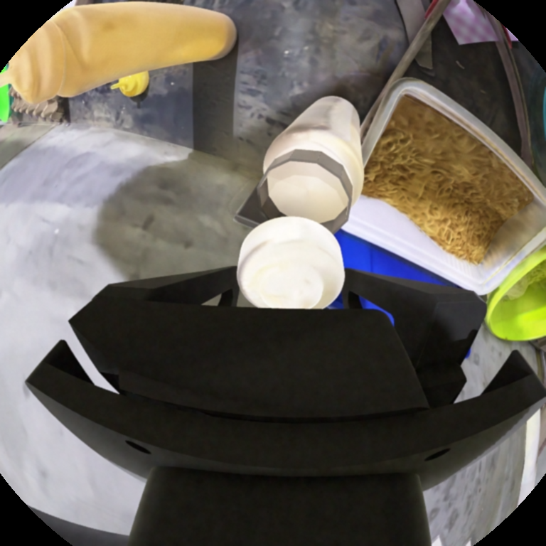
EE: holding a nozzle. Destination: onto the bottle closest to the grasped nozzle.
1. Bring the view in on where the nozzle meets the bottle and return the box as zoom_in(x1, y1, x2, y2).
zoom_in(210, 90, 450, 330)
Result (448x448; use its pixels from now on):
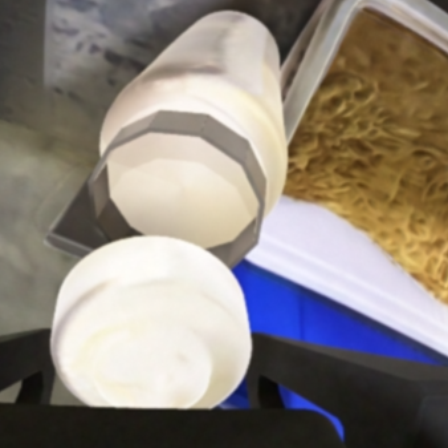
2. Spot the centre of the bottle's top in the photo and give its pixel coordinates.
[173, 211]
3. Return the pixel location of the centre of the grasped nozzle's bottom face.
[151, 318]
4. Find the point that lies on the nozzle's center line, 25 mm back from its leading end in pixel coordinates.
[151, 390]
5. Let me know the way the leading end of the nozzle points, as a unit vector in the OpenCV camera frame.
[0.05, -0.73, 0.68]
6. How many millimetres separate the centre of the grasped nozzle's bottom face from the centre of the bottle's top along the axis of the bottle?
19.2 mm
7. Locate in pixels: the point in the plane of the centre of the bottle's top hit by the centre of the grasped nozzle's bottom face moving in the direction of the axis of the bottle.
[166, 274]
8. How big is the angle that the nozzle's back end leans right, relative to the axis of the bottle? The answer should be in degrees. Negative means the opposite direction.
12.8
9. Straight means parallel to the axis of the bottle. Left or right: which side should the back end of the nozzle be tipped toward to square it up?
Left
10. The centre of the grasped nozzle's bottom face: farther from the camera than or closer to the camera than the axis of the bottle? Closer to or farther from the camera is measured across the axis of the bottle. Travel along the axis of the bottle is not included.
farther
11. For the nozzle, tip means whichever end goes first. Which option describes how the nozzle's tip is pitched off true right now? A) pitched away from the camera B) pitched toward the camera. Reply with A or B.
A
